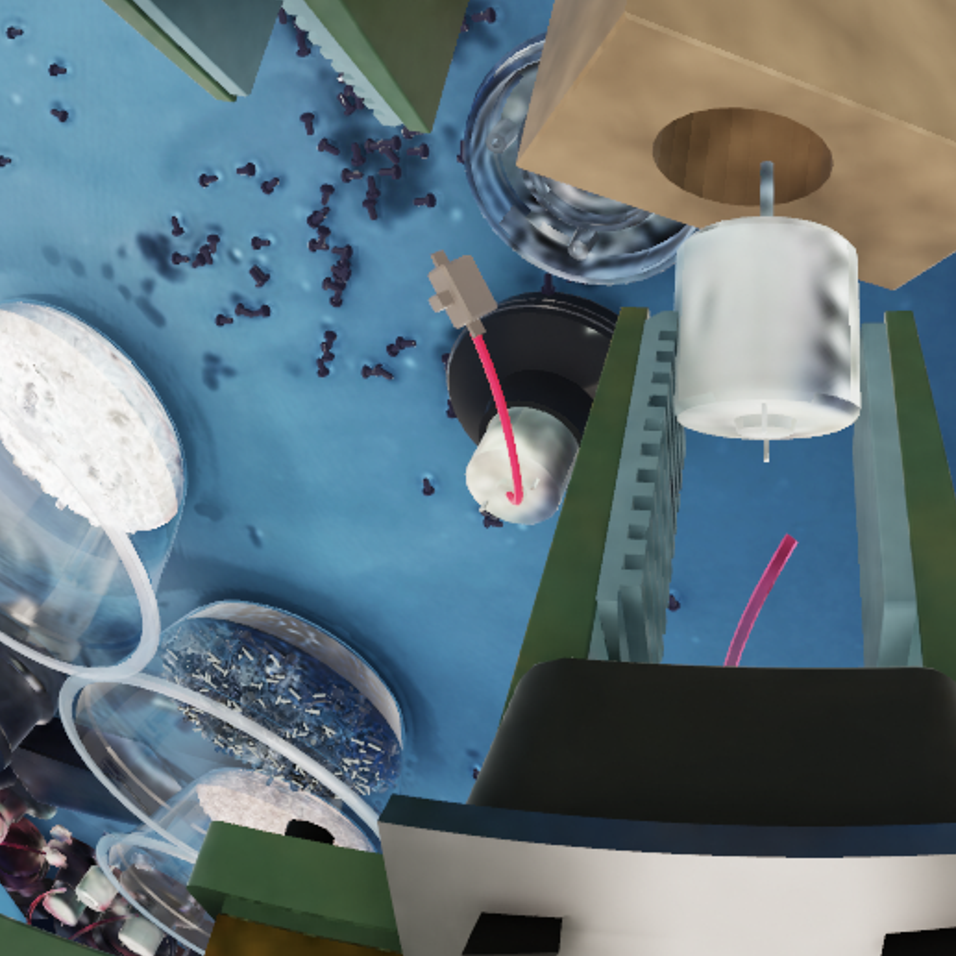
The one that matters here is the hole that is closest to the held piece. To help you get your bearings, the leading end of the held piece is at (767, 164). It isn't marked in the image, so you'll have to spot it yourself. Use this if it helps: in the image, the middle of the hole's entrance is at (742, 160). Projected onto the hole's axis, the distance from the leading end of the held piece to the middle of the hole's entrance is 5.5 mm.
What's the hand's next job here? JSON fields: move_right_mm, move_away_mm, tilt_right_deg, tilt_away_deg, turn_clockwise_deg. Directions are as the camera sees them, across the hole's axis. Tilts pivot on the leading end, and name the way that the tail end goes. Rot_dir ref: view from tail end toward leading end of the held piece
{"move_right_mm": -3.6, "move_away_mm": 8.2, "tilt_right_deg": -4, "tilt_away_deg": -6, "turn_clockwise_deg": 0}
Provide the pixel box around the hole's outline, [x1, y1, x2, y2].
[652, 107, 833, 206]
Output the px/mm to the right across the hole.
6.8
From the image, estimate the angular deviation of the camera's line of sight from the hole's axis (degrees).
58°
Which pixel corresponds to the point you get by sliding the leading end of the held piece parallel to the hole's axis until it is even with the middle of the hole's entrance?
(769, 131)
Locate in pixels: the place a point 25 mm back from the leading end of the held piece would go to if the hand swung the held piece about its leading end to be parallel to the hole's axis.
(753, 330)
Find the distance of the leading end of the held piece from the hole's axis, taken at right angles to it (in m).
0.0090 m
